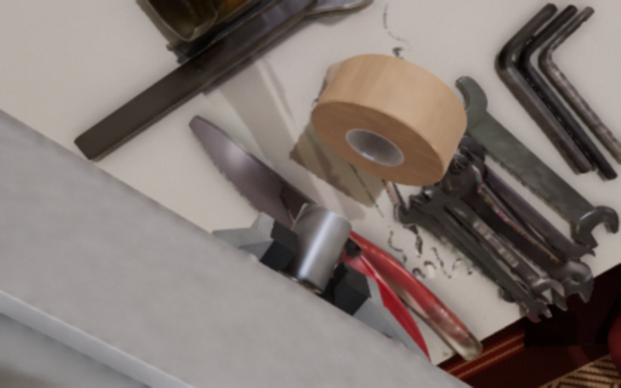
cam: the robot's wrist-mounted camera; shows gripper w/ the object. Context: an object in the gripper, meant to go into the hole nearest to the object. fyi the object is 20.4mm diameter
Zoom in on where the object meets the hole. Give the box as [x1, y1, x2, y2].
[160, 70, 440, 350]
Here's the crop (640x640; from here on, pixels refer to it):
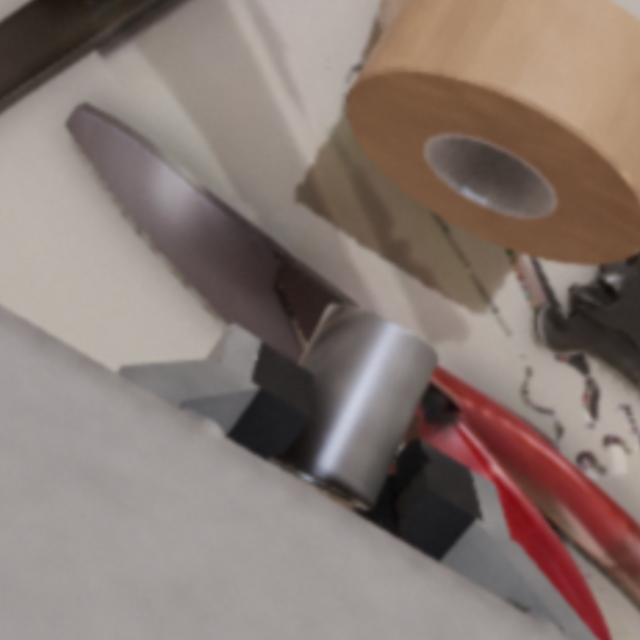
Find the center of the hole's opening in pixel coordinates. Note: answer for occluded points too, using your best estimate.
(488, 178)
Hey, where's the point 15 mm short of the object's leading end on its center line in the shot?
(344, 415)
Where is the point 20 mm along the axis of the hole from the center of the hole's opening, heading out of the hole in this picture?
(437, 273)
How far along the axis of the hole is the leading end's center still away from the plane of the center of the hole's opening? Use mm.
34.5 mm
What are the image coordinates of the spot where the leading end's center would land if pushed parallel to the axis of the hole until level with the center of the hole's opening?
(475, 160)
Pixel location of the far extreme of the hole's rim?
(475, 201)
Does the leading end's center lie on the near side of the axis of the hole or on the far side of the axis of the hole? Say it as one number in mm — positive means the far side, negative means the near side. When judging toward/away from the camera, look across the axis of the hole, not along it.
-3.9
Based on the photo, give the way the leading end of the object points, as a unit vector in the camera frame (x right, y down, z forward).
[0.43, -0.87, 0.25]
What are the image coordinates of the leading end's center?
(383, 331)
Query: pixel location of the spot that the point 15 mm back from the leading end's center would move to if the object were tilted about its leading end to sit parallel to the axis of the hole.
(339, 412)
